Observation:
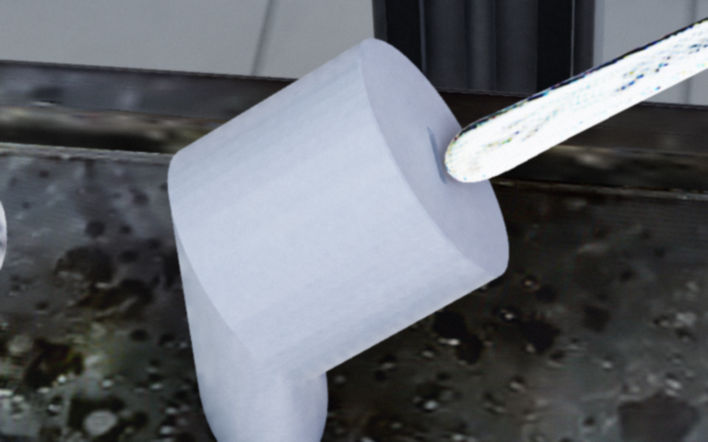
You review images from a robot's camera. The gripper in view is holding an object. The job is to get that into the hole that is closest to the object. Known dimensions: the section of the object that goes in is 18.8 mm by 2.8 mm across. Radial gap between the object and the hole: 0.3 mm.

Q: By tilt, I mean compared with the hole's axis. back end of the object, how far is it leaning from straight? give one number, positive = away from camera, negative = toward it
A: +2.5°

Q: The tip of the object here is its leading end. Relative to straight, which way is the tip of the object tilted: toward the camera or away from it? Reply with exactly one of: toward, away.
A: toward

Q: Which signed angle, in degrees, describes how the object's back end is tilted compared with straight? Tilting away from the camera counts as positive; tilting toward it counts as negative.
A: +2.5°

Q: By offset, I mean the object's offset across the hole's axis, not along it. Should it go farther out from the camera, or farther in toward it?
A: Farther out from the camera, 2 mm.

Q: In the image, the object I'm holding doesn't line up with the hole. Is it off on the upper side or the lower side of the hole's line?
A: lower

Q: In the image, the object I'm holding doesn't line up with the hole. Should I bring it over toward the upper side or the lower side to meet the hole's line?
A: upper

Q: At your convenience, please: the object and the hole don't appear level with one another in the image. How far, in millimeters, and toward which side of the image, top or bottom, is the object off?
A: Toward the bottom, 4 mm

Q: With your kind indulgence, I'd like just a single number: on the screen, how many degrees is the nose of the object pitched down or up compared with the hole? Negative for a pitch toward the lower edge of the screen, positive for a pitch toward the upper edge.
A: +4.6°

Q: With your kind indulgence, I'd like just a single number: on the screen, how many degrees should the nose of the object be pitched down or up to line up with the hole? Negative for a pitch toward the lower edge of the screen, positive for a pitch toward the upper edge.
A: -4.6°
